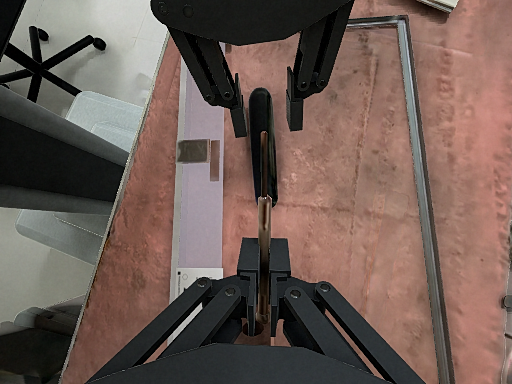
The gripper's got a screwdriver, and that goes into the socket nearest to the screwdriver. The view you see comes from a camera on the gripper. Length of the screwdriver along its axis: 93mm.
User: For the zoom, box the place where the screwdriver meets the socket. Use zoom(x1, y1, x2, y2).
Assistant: zoom(220, 250, 330, 360)
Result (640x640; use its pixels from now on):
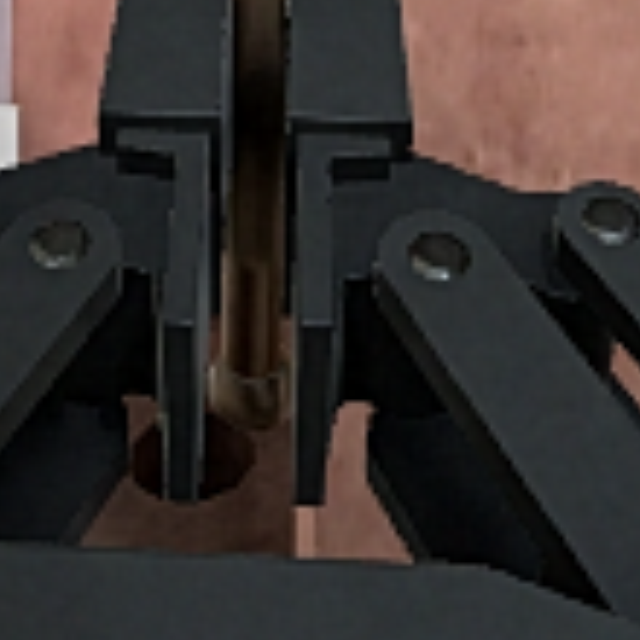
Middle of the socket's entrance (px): (191, 454)
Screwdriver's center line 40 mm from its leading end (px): (257, 35)
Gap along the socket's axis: 5.7 mm
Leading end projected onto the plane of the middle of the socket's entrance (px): (258, 454)
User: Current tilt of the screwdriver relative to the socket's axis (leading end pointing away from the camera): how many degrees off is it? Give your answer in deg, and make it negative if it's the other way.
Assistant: 19
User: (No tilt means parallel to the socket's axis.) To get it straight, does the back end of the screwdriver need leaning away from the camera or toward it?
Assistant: Away from the camera
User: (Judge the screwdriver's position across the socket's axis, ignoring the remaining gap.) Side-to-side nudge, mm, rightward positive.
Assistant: -5.9 mm
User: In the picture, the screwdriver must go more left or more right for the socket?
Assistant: More left
